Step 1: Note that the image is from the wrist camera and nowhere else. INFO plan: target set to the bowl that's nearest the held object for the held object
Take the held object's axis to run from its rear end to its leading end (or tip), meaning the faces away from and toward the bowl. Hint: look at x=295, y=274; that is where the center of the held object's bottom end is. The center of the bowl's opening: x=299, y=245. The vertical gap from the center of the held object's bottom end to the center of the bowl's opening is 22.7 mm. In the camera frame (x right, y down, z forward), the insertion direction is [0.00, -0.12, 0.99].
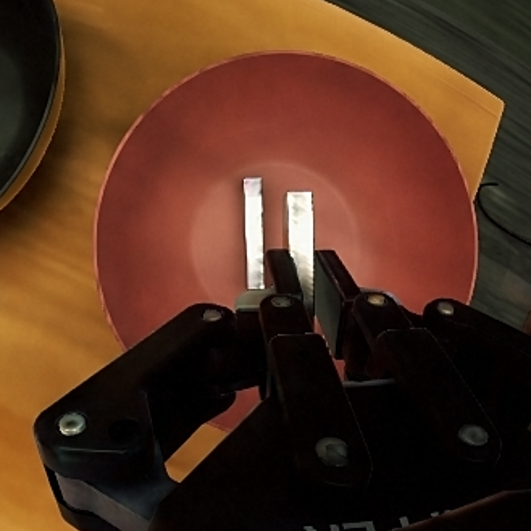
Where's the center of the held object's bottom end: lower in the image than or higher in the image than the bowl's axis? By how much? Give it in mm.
10.6 mm lower
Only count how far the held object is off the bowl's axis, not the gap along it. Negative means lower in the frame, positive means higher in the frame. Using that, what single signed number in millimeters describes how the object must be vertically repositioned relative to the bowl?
+10.6 mm
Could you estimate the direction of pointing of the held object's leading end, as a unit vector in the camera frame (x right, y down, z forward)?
[0.01, -0.11, 0.99]
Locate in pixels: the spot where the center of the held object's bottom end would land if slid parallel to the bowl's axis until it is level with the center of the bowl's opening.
x=285, y=271
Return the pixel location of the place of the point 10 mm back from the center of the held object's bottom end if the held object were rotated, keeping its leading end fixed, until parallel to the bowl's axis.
x=300, y=275
